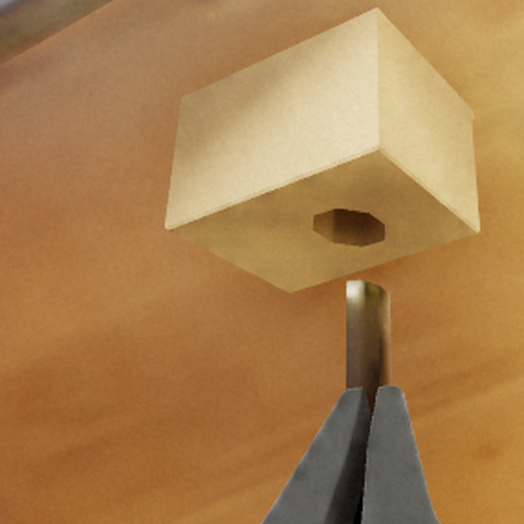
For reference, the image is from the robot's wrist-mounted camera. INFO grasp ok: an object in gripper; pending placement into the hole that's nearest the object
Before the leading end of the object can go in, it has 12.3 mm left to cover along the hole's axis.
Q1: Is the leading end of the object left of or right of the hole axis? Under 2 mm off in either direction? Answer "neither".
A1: right
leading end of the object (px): (368, 287)
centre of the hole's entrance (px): (350, 228)
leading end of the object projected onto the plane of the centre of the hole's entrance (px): (368, 227)
